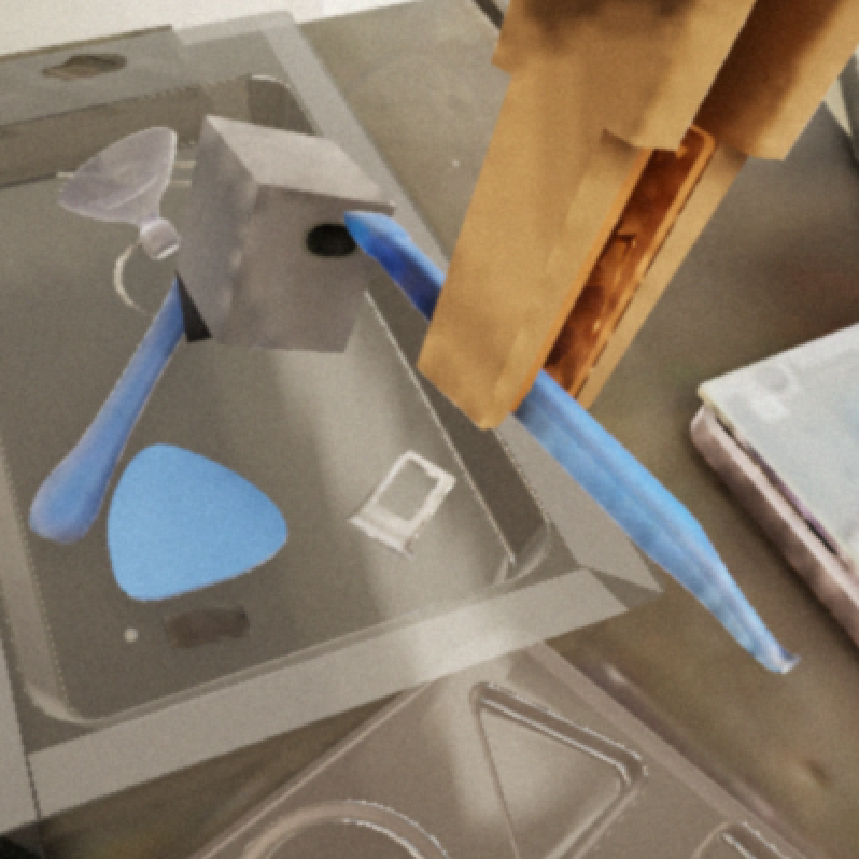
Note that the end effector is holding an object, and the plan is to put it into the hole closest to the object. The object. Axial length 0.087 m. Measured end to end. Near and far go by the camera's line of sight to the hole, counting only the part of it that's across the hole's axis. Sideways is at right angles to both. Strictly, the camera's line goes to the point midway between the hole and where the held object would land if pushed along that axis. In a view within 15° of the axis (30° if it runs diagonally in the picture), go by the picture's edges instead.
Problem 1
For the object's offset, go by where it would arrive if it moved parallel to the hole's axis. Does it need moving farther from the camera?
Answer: Yes.
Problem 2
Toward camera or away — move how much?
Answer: 4.7 mm away from the camera.
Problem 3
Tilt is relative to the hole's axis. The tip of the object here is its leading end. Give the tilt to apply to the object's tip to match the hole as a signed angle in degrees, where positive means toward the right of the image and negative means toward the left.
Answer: +1.7°
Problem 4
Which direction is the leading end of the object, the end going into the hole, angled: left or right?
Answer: left
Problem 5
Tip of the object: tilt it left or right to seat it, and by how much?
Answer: Right by 1.7°
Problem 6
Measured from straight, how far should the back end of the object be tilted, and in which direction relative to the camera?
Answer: 13.0°, toward the camera
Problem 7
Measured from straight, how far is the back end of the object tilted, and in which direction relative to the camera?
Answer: 13.0°, away from the camera
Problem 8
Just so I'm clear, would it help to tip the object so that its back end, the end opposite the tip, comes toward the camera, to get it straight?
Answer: Yes
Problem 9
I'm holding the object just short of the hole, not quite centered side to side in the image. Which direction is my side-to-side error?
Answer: Rightward.
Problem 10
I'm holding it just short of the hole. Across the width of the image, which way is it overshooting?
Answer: To the right.
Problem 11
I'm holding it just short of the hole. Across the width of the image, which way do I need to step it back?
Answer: To the left.
